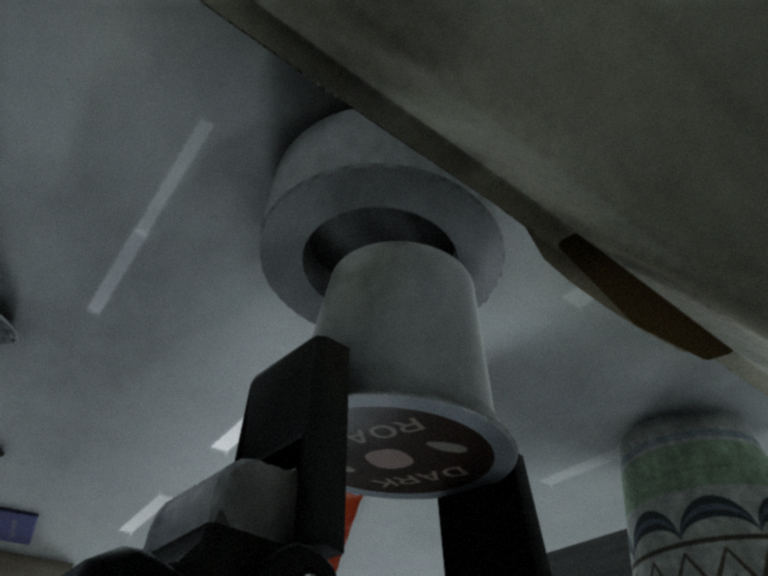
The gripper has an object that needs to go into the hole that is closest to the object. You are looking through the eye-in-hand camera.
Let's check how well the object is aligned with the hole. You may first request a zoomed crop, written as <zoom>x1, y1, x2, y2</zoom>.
<zoom>210, 70, 660, 520</zoom>
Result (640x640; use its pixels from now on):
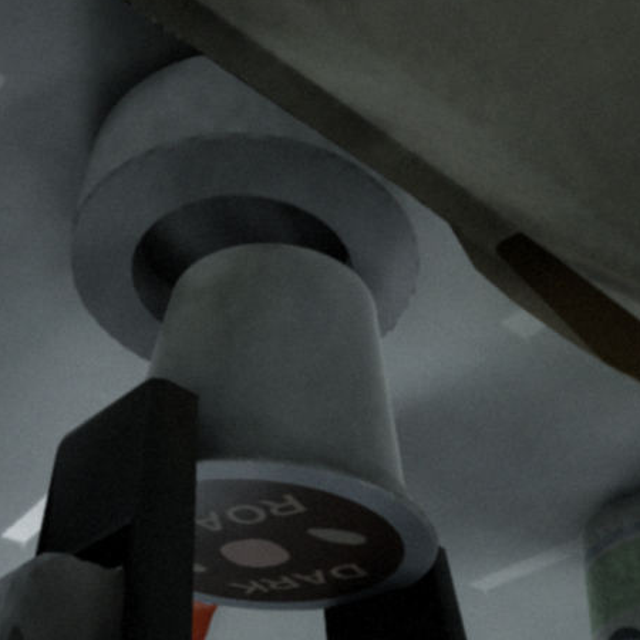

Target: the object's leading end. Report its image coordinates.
(272, 313)

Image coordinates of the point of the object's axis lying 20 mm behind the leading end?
(265, 407)

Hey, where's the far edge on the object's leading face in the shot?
(268, 373)

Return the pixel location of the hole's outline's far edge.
(241, 351)

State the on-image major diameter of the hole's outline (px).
222

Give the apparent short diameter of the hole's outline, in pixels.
154

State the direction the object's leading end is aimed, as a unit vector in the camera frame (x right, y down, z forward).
[0.07, -0.76, 0.64]

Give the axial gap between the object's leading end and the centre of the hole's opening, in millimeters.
4

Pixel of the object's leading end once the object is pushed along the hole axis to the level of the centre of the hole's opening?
(272, 297)

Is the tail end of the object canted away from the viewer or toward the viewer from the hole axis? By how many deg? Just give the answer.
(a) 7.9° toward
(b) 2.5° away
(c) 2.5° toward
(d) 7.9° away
b

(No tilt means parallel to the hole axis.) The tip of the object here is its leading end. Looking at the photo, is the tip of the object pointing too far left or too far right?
It's pointing too far right.

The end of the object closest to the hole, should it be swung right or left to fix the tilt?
It should be swung left.

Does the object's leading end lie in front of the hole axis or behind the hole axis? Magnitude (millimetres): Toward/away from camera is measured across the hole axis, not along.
4 mm behind

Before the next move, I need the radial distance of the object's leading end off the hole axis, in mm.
7
